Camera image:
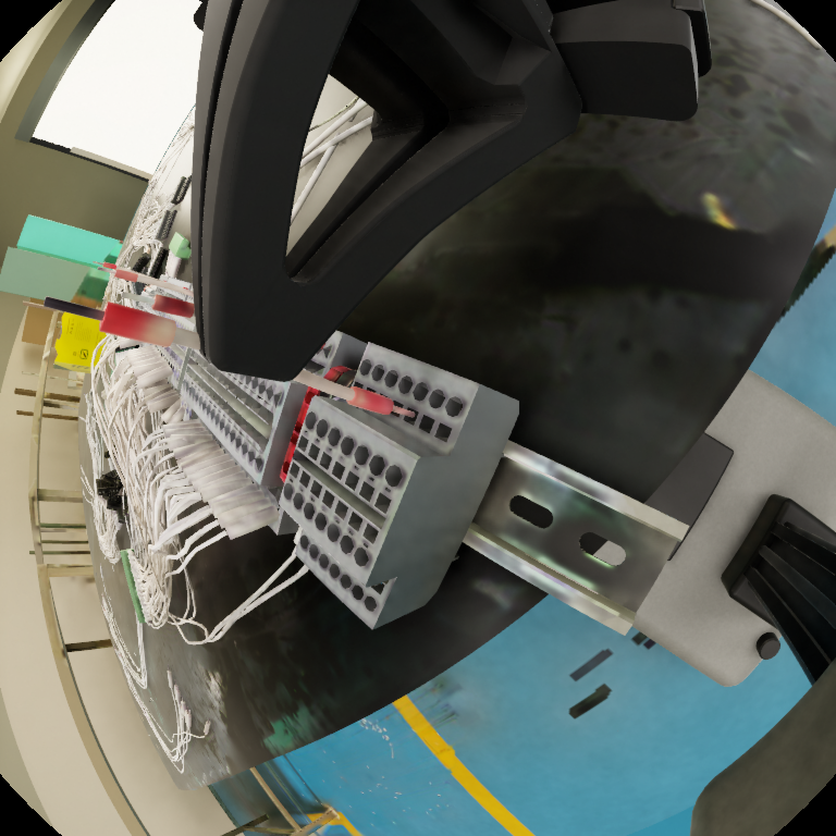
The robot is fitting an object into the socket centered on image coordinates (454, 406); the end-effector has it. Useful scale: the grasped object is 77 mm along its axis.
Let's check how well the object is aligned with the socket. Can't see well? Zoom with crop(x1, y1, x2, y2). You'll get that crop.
crop(320, 330, 490, 500)
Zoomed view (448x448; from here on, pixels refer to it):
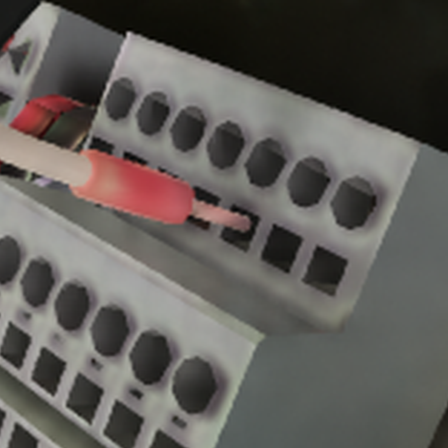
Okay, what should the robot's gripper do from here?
Tilt the object's rear end 4° down in the image, pivoting on its leading end. Move the object 3.8 mm up in the image and 9.6 mm closer to the camera. Then slide it straight in.
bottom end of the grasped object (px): (245, 224)
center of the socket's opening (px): (354, 203)
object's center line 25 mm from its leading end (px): (49, 164)
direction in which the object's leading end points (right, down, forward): [0.54, 0.16, 0.83]
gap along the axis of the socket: 1.6 mm
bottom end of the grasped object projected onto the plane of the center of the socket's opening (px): (255, 226)
